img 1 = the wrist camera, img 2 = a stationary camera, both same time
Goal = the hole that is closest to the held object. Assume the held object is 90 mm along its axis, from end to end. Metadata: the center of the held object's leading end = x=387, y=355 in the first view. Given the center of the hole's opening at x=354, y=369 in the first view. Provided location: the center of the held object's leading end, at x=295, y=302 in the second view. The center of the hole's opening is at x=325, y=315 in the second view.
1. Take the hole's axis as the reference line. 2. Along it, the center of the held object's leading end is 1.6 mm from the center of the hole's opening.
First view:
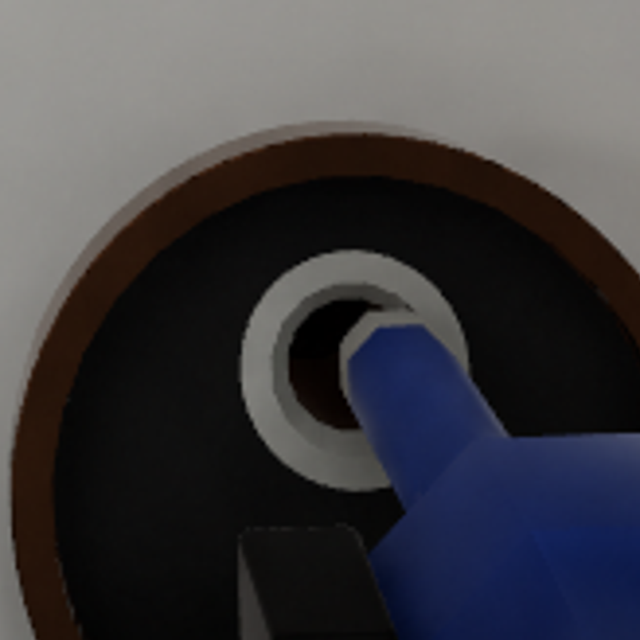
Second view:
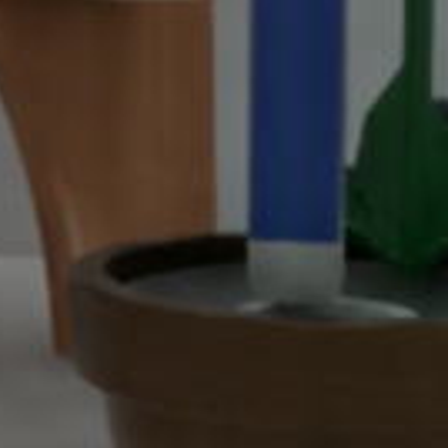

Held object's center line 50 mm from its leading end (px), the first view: x=517, y=572
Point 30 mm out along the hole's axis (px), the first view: x=405, y=445
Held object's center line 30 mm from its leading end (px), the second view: x=298, y=35
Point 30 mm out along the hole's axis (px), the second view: x=325, y=49
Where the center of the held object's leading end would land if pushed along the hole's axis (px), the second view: x=295, y=315
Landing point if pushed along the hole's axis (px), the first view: x=384, y=351
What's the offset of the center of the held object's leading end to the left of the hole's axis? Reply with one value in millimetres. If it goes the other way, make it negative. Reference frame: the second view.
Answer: 3.3
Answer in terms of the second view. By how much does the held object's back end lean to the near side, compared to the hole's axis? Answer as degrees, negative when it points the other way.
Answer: -7.3
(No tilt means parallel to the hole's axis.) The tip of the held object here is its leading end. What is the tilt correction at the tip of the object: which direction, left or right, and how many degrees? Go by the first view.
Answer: Right, 2.4°
